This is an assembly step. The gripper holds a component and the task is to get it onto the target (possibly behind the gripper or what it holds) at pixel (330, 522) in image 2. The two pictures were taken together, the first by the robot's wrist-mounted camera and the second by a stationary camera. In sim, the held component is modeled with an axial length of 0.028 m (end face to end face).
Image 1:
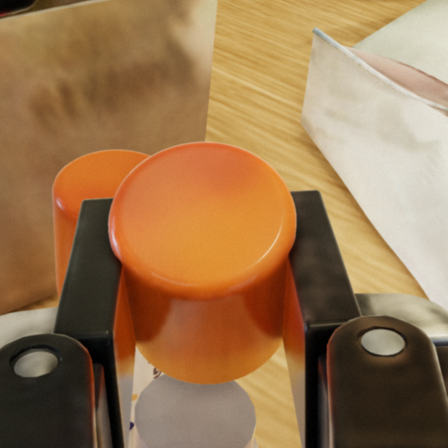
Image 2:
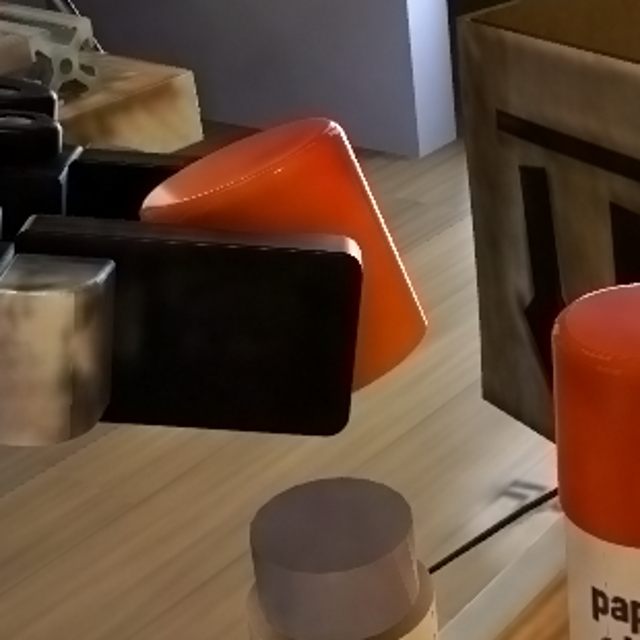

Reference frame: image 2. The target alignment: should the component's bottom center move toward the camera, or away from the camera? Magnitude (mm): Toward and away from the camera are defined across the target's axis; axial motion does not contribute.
1.1 mm away
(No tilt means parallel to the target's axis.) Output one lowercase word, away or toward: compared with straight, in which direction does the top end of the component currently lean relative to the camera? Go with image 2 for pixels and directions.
away
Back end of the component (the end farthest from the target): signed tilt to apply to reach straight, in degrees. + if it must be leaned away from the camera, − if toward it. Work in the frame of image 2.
-7°
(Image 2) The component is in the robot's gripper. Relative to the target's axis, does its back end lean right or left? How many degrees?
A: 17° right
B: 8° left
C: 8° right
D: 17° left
D
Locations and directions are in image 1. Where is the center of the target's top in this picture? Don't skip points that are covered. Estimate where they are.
(195, 414)
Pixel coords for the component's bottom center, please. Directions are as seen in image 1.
(208, 307)
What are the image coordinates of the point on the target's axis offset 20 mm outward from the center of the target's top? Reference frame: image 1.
(201, 332)
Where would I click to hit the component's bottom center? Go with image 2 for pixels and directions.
(328, 364)
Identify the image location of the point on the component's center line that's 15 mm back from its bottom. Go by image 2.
(279, 257)
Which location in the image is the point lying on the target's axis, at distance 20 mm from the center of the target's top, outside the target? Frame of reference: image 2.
(314, 386)
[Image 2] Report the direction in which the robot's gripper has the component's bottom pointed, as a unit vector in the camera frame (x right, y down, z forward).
[0.38, 0.88, 0.27]
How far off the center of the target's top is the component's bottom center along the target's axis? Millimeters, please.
23.5 mm
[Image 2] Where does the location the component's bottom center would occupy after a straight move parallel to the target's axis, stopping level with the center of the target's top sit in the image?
(347, 525)
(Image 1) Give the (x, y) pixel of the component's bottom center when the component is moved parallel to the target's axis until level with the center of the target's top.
(200, 404)
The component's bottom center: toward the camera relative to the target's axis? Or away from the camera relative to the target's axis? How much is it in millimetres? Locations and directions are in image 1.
2.2 mm away
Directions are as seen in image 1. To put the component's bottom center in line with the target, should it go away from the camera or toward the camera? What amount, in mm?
2.2 mm toward
